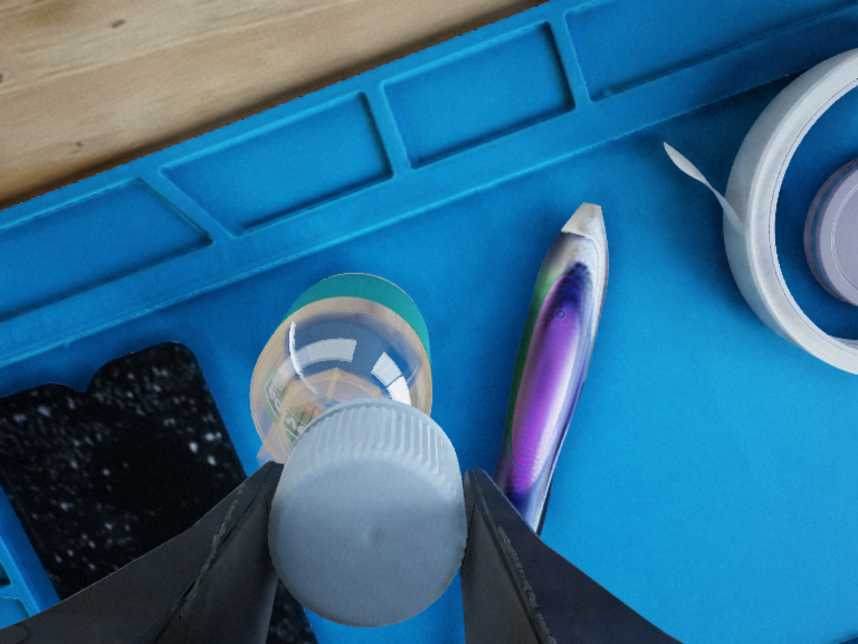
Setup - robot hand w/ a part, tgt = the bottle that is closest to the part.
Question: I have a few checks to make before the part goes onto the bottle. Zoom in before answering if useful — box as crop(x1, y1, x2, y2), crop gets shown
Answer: crop(220, 200, 660, 640)
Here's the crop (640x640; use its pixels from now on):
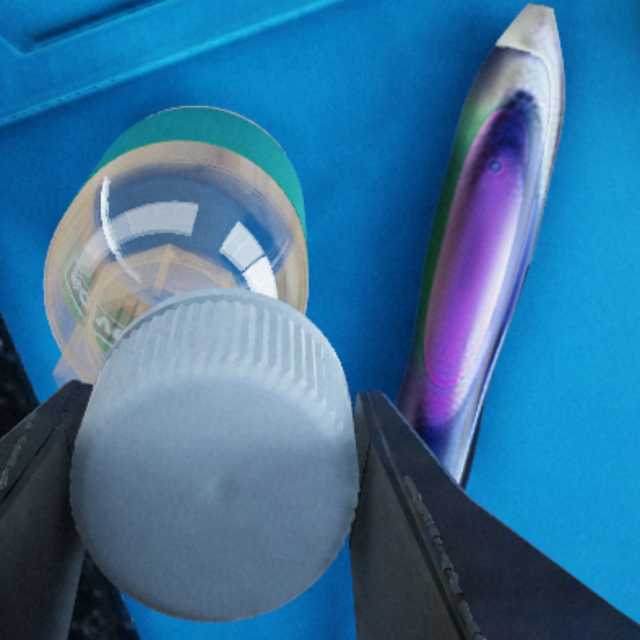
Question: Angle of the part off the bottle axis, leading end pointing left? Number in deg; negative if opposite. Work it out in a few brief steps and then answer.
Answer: Leading end at (222, 408)
20 mm back along its center line: (214, 483)
If it were straight, that would be at (214, 483)
The difference has a component of 0.4 px right
At about 9.2 px/mm, that's 0.4 / 9.2 = 0.0 mm
Its rear end leans asin(0.0 / 20) = 0° that way
Answer: 0
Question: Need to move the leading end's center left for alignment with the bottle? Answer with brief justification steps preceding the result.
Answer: Leading end at (222, 408), bottle at (151, 379)
Gap along the axis ≈ 12.9 mm
Pushed straight on, it lands at (227, 369)
Its miss has a component of 72.0 px right
Scale that way ≈ 7.41 px/mm
Offset = 72.0 / 7.41 = 9.7 mm
Answer: Yes
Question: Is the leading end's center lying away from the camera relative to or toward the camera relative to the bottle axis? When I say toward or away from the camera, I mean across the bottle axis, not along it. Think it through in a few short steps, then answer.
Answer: Leading end at (222, 408), bottle at (151, 379)
Gap along the axis ≈ 12.9 mm
Pushed straight on, it lands at (227, 369)
Its miss has a component of 23.1 px toward the camera
Scale that way ≈ 6.96 px/mm
Offset = 23.1 / 6.96 = 3.3 mm
Answer: Toward
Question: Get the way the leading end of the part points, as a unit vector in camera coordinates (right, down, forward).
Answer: [-0.02, -0.22, 0.98]
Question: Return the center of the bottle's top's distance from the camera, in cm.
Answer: 16.7 cm
